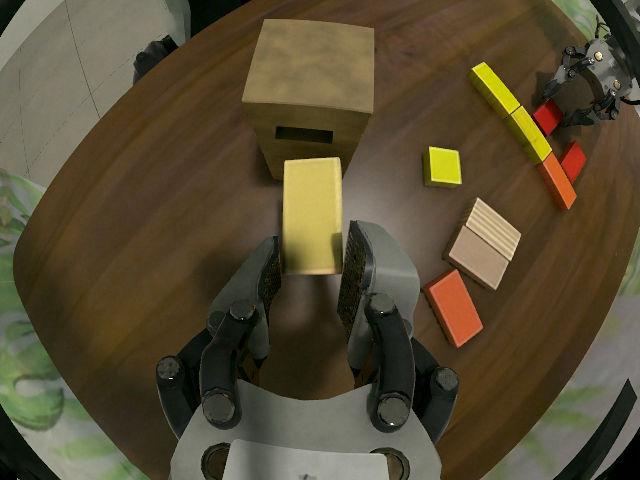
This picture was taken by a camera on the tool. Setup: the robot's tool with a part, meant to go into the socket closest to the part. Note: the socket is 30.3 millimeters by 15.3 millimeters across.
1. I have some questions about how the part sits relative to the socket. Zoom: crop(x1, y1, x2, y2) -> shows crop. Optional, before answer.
crop(160, 50, 410, 300)
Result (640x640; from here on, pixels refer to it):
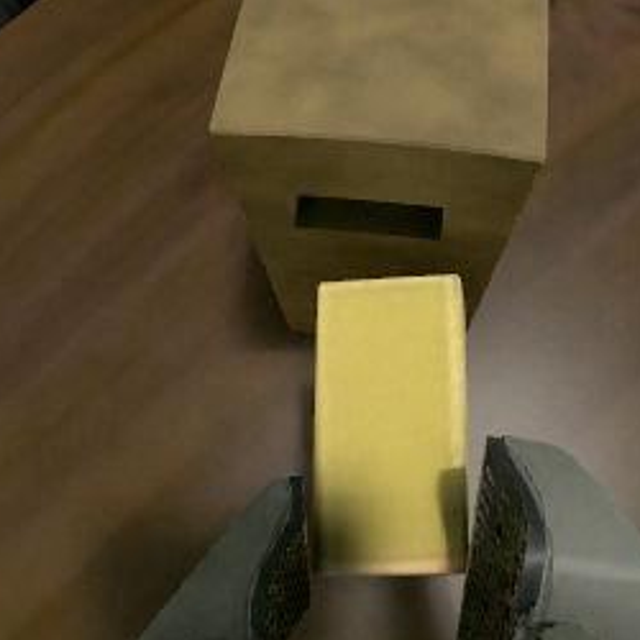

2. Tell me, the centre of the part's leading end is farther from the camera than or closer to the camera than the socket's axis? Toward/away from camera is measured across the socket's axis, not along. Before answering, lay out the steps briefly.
Leading end at [393, 290], socket at [366, 217]
Gap along the axis ≈ 8.8 mm
Pushed straight in, it lands at [397, 252]
Its miss has a component of 31.9 px farther from the camera
Scale that way ≈ 1.93 px/mm
Offset = 31.9 / 1.93 = 16.5 mm
Final answer: farther

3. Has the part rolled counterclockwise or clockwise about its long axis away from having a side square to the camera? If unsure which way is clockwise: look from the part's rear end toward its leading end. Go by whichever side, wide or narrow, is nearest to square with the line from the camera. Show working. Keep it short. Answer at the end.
Across its leading end, its midline runs from [325, 294] to [462, 286]
Square to the camera, that would run from [323, 290] to [462, 290]
So it's rolled about 9° counterclockwise
Final answer: counterclockwise

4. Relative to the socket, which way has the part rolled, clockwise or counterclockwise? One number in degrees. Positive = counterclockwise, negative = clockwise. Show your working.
Across its leading end, its midline runs from [325, 294] to [462, 286]
Matched to the socket, that would run from [323, 290] to [462, 291]
So it's rolled about 10° counterclockwise
Final answer: 10

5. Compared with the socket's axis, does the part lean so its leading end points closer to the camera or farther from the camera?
farther

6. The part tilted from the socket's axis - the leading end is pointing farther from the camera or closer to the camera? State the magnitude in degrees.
4° farther

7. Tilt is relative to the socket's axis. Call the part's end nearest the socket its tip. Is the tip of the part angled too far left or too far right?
Too far left

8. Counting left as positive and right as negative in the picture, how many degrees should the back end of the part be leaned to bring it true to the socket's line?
5°

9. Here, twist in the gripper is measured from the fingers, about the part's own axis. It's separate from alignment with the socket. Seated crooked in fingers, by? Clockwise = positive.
-9°

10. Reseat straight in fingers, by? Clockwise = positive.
+9°

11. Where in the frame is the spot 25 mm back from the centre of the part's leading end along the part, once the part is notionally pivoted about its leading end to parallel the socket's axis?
[381, 404]
